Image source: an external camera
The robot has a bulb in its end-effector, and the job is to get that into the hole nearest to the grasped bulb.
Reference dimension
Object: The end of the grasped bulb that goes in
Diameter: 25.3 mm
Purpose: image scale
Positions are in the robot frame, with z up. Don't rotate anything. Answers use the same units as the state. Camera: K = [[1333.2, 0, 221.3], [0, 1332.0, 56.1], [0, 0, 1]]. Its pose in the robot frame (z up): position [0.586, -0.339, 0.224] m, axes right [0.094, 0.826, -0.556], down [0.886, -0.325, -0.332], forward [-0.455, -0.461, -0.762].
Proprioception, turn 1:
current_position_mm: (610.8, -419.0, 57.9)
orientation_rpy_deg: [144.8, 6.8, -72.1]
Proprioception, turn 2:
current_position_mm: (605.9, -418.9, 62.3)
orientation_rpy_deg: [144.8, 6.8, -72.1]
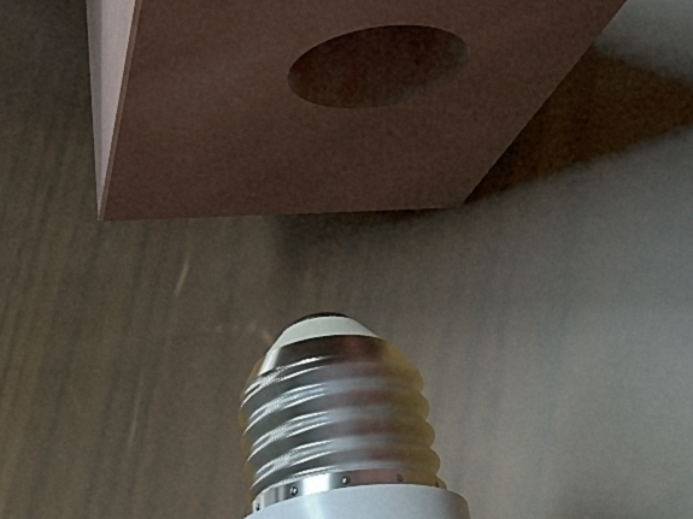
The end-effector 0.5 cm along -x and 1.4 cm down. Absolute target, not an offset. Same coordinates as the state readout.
(600.9, -418.9, 48.3)
